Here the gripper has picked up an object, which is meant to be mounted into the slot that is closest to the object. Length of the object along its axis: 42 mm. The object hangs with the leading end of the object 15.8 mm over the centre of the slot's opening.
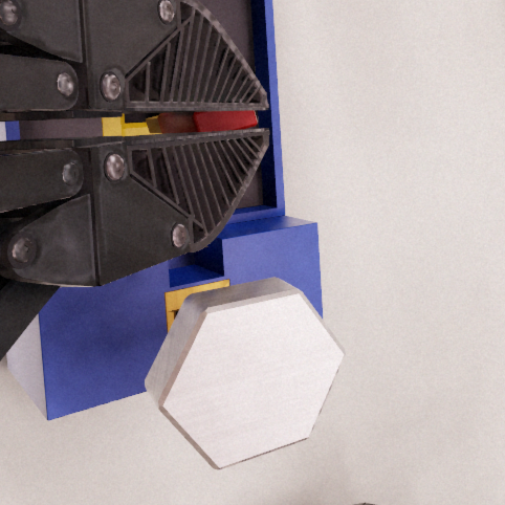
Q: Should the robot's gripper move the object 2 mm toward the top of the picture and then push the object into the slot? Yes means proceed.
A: No. Turn the object 12.1° clockwise, as seen from its rear end. Then make that move, and guide it straight in.

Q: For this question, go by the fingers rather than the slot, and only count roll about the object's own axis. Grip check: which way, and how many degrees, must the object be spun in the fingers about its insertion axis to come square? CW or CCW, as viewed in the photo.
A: CW 12.9°
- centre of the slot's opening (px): (148, 112)
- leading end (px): (166, 120)
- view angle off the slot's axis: 16.9°
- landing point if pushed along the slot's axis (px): (149, 120)
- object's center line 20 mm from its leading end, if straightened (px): (192, 121)
